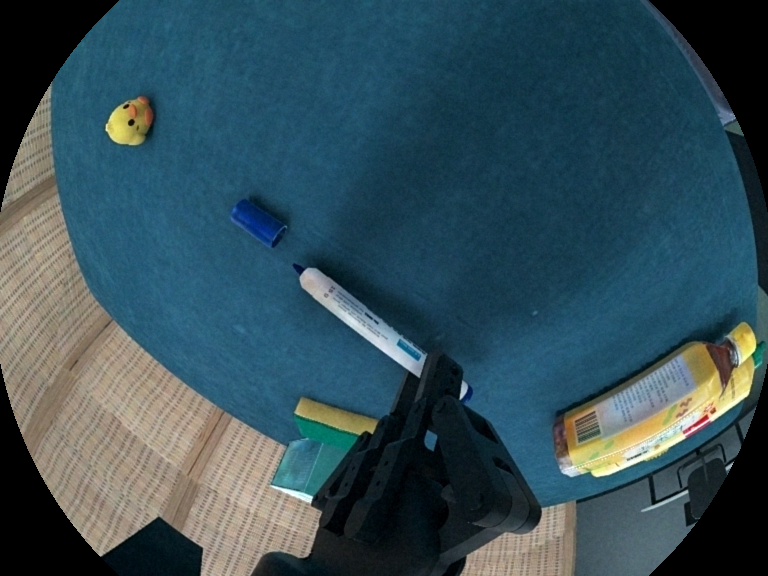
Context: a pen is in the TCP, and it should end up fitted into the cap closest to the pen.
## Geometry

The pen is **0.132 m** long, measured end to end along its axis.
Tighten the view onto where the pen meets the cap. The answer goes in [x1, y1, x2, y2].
[230, 200, 350, 320]
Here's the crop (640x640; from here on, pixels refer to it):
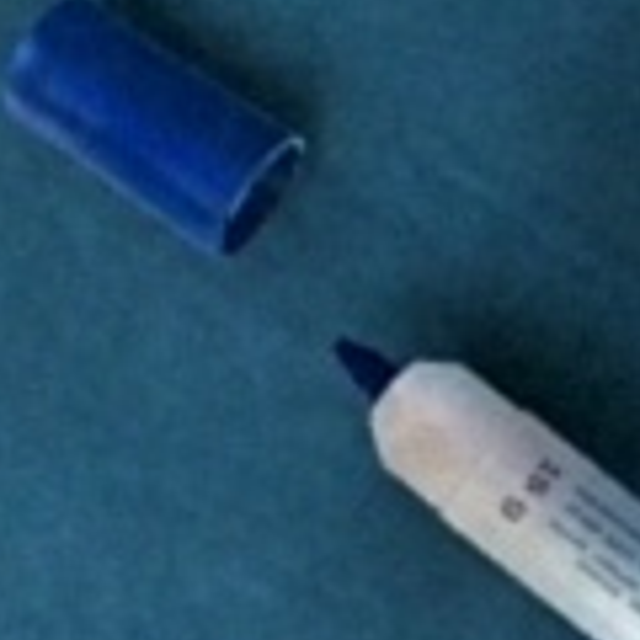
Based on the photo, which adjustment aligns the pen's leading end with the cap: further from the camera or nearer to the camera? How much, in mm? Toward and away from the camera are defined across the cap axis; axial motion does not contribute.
Hard to tell from this view: probably between 13.0 mm nearer and 3.0 mm nearer. A closer look or another angle would help.
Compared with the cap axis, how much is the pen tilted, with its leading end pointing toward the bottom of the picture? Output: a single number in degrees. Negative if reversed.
-5.2
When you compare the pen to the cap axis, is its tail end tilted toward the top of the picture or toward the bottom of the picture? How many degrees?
down, 5.2°
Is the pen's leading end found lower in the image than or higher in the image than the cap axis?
lower
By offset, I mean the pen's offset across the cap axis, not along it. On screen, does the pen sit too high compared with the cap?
No
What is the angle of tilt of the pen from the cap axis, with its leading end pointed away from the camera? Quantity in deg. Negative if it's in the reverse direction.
+5.2
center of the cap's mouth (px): (261, 199)
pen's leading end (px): (337, 344)
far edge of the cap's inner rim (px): (272, 209)
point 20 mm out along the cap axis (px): (417, 305)
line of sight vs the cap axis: 75.9°
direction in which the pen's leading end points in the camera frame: [-0.78, -0.62, -0.08]
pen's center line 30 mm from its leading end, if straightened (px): (572, 501)
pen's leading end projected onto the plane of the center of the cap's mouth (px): (227, 269)
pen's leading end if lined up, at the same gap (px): (374, 276)
